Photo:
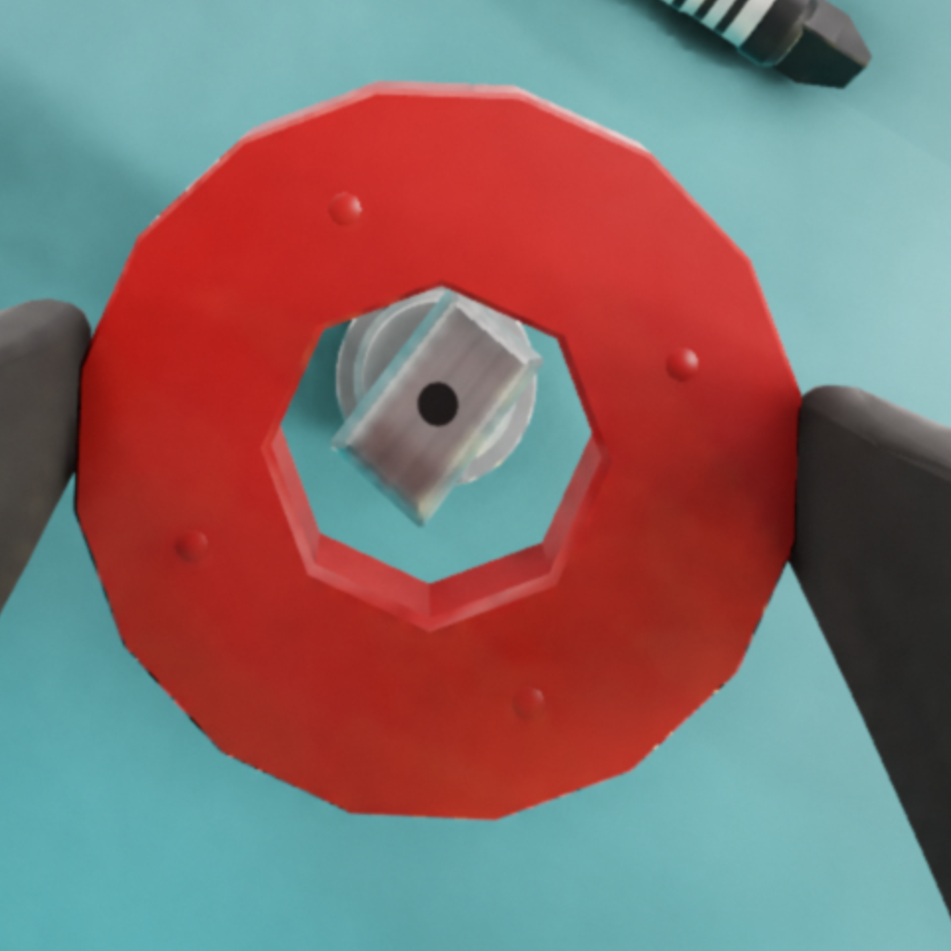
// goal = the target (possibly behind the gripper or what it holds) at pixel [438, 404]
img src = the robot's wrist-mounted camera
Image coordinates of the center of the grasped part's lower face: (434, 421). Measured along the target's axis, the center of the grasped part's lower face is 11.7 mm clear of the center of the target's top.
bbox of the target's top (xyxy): [338, 296, 535, 518]
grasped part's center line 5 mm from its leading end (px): (436, 456)
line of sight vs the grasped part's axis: 22 degrees
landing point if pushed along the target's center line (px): (434, 407)

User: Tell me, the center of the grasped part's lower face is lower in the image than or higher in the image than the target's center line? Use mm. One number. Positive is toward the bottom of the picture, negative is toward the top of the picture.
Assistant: 0.2

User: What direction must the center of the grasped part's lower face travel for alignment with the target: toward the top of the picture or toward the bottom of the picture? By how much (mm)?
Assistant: up, 0.2 mm

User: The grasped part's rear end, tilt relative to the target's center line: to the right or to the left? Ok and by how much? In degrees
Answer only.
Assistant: right, 1 degree

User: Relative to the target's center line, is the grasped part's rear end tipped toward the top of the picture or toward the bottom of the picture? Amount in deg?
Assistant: down, 18 degrees

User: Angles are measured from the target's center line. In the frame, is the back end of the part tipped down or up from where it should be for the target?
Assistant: down
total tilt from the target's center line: 18 degrees
